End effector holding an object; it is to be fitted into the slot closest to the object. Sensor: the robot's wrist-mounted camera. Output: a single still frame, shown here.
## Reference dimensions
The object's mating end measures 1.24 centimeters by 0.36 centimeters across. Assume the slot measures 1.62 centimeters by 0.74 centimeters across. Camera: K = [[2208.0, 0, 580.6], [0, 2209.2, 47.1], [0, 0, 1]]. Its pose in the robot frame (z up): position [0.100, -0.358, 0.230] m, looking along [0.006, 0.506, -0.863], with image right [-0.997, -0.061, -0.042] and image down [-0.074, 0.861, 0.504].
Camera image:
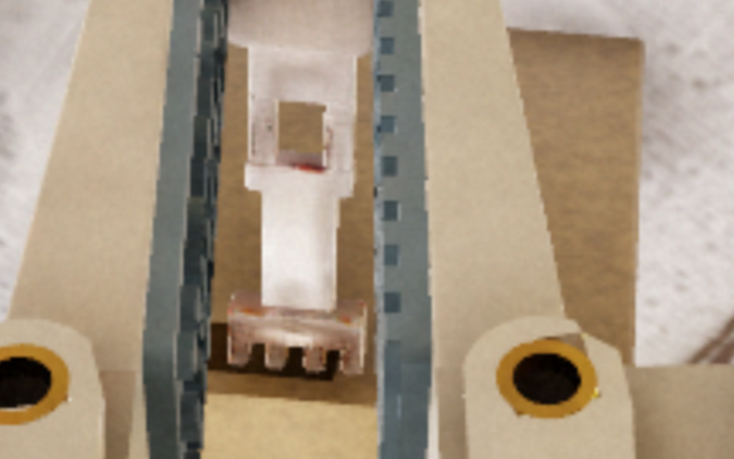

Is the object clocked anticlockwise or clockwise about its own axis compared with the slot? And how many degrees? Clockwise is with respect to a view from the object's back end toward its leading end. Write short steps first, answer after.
Across its leading end, its midline runs from [231, 354] to [362, 365]
Matched to the slot, that would run from [231, 354] to [362, 365]
So it's rolled about 0°
So: 0 degrees

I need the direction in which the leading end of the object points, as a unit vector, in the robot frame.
[0.02, 1.00, 0.00]

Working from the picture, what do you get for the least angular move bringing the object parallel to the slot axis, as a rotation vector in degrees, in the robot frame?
[0, 0, 0]

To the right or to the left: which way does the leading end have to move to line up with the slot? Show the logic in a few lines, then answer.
Leading end at [296, 360], slot at [253, 349]
Gap along the axis ≈ 0.6 mm
Pushed straight in, it lands at [296, 365]
Its miss has a component of 42.9 px to the right
Scale that way ≈ 10.67 px/mm
Offset = 42.9 / 10.67 = 4.0 mm
So: Left

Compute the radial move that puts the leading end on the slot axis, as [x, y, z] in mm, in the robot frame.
[4.3, -0.1, -1.7]

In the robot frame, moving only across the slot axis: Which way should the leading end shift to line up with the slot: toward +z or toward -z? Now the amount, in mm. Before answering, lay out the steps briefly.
Move to the right ≈ -4.0 mm, along [-0.99, 0.01, -0.16]
Move further from the camera ≈ 2.4 mm, along [0.16, 0.00, -0.99]
z: -4.0 × -0.16 + 2.4 × -0.99 = -1.7 mm
So: -z, 1.7 mm

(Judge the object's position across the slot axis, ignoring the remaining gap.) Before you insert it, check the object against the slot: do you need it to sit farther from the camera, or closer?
Farther

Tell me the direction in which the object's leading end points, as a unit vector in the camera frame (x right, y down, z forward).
[-0.08, 0.86, 0.51]

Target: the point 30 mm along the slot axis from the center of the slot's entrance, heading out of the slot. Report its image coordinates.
[253, 80]

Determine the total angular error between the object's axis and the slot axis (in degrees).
0 degrees
